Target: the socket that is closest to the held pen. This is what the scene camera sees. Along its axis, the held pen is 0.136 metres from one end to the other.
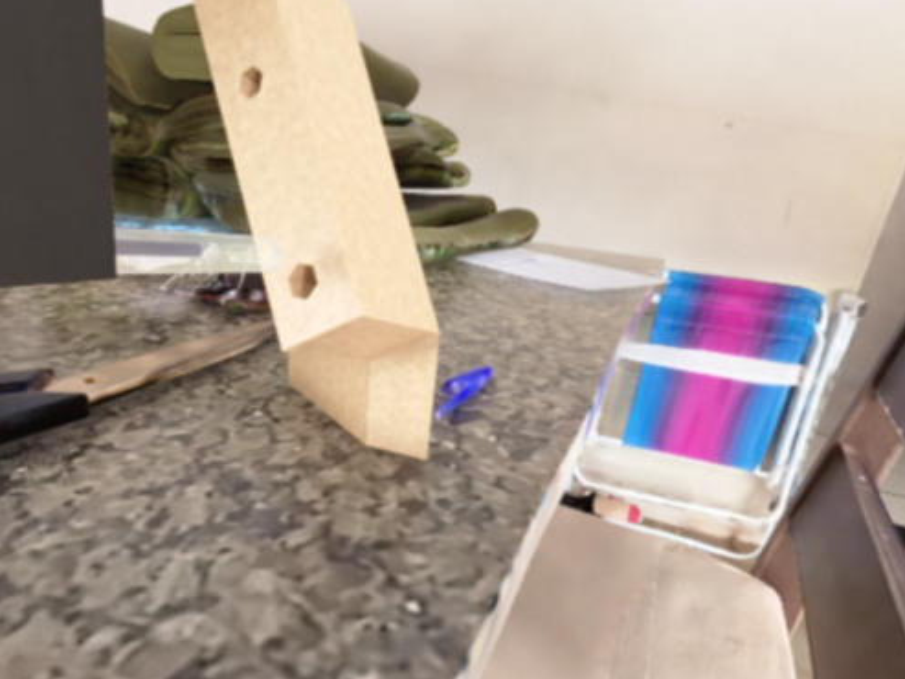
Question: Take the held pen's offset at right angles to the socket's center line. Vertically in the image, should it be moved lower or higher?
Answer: Lower
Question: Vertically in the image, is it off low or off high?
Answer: High
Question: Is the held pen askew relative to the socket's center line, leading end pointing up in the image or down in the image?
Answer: Up
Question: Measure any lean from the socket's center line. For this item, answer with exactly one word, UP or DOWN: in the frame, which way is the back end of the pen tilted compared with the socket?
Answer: DOWN
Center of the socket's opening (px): (302, 281)
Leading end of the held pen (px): (270, 254)
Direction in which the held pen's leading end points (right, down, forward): [0.51, -0.23, 0.83]
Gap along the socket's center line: 12.4 mm
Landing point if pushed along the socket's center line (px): (304, 265)
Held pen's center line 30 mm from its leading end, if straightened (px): (156, 218)
